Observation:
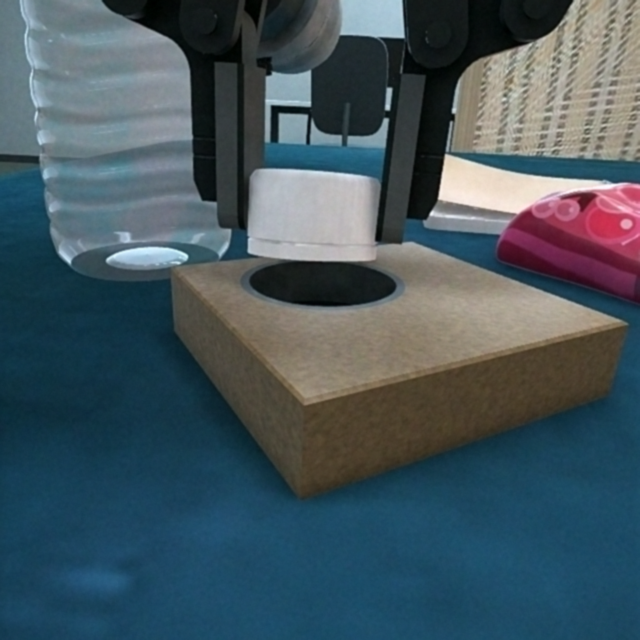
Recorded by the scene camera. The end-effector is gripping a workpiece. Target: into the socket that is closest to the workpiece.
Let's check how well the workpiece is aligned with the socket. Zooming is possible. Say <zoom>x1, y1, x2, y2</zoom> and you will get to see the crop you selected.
<zoom>100, 60, 450, 410</zoom>
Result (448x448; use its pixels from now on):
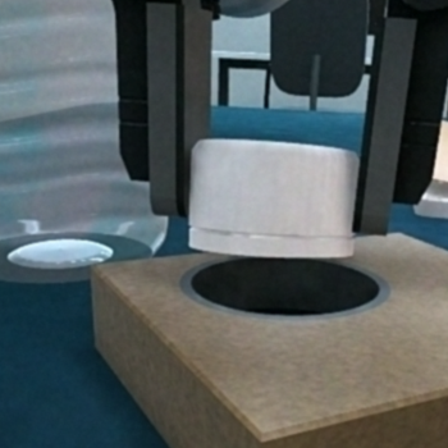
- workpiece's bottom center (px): (270, 252)
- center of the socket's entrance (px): (285, 282)
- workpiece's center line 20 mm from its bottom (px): (278, 148)
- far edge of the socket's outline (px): (285, 256)
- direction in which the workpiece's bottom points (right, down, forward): [-0.08, 0.98, 0.21]
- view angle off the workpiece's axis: 85 deg
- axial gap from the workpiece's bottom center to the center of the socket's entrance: 0.0059 m
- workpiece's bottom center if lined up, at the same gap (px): (286, 254)
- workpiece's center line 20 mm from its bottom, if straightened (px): (274, 148)

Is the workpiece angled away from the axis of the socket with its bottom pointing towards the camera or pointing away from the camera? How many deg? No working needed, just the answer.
towards, 10 deg

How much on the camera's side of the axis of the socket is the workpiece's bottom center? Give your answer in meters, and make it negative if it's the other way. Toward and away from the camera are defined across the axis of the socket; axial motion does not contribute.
-0.0007

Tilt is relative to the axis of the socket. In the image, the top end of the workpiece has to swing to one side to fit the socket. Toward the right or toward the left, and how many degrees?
Toward the left, 2°
